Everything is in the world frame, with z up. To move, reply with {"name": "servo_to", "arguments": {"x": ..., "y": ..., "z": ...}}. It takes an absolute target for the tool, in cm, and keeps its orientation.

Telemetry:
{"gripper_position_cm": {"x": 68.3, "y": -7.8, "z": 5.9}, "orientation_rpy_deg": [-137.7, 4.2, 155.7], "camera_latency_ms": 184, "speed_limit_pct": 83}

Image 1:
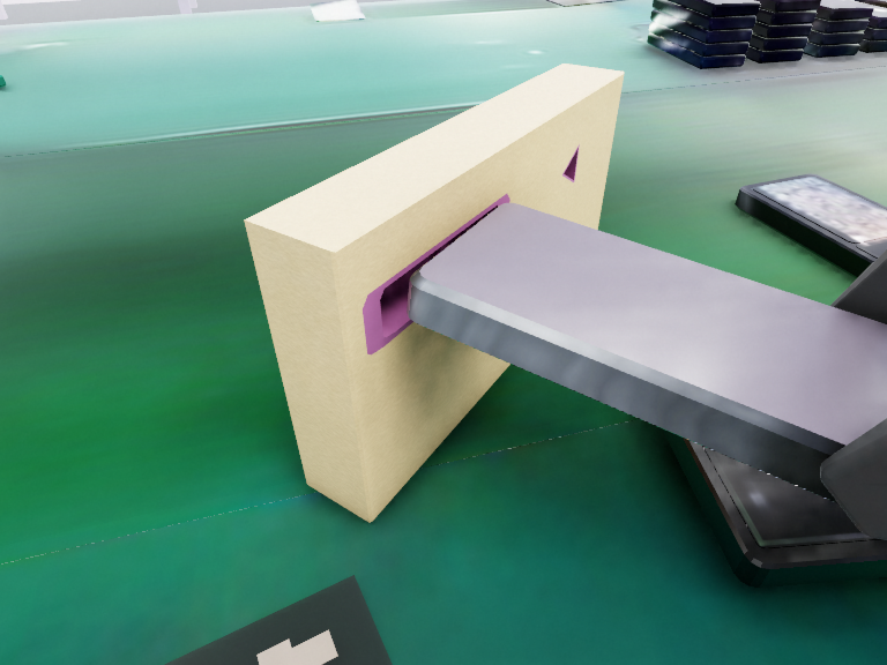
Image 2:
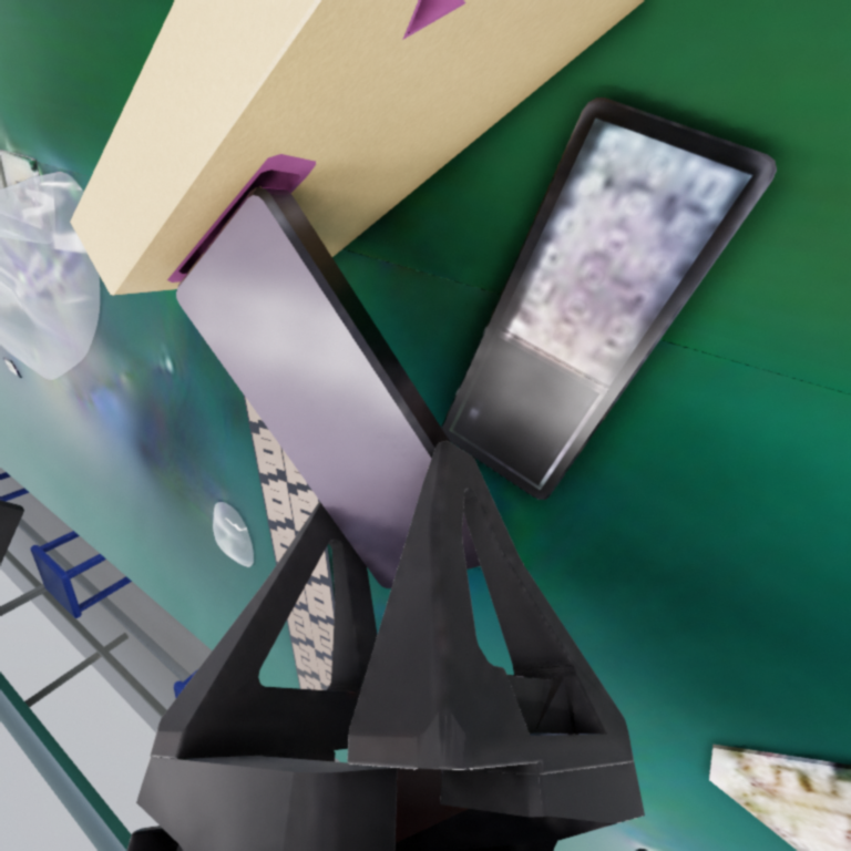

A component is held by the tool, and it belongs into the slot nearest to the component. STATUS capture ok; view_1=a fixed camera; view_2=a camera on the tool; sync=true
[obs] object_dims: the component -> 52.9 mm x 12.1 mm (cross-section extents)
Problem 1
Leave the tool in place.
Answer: {"name": "servo_to", "arguments": {"x": 68.3, "y": -7.8, "z": 5.9}}
